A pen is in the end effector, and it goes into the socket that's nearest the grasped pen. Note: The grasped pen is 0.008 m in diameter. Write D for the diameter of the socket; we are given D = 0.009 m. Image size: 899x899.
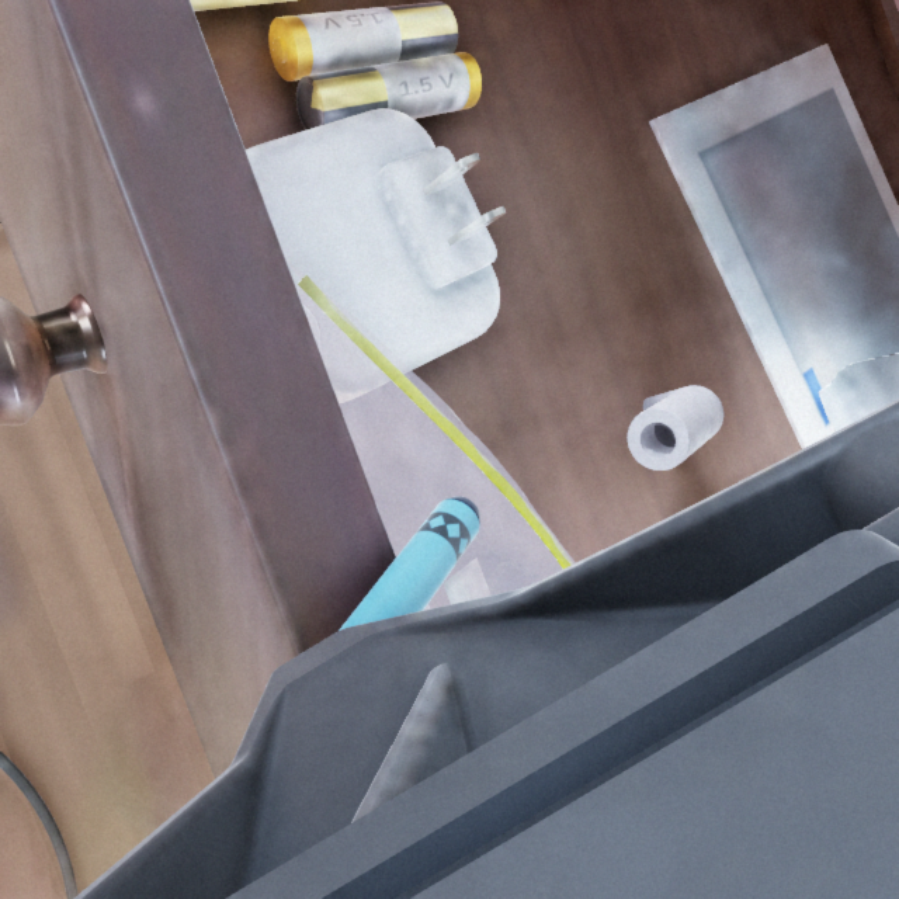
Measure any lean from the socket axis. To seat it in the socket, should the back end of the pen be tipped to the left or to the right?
left
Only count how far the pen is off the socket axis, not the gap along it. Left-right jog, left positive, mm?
-5.8 mm
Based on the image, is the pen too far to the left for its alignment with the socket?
Yes
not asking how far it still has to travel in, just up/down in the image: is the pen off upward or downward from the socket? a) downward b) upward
b
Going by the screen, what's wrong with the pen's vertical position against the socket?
It's high
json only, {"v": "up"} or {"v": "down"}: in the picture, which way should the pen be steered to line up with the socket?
{"v": "down"}
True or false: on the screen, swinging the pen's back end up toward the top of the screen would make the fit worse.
False
